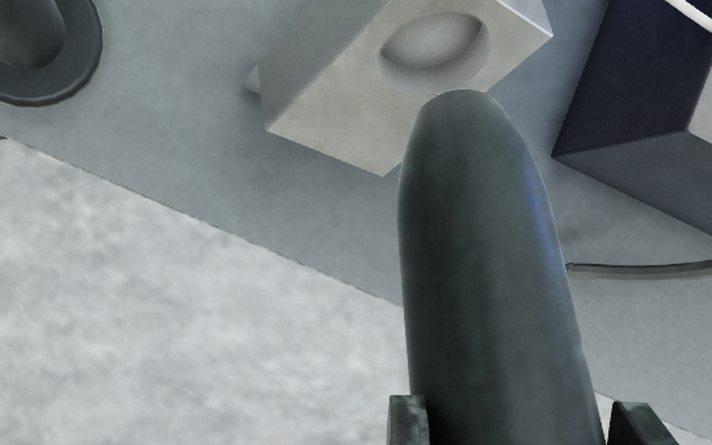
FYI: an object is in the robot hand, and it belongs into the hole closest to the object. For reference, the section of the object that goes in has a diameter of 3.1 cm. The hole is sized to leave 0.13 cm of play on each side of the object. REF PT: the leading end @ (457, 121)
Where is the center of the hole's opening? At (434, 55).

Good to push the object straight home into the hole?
No. Swing the object's tail end 3° to the right and 8° further from the camera, pivoting on its leading end. Move the object 2.0 mm to the left. Then guide it straight in.
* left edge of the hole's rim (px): (379, 71)
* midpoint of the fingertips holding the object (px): (509, 440)
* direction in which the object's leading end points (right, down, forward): [-0.05, -0.83, 0.56]
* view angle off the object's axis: 43°
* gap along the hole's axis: 25.5 mm
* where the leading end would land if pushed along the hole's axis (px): (440, 53)
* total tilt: 9°
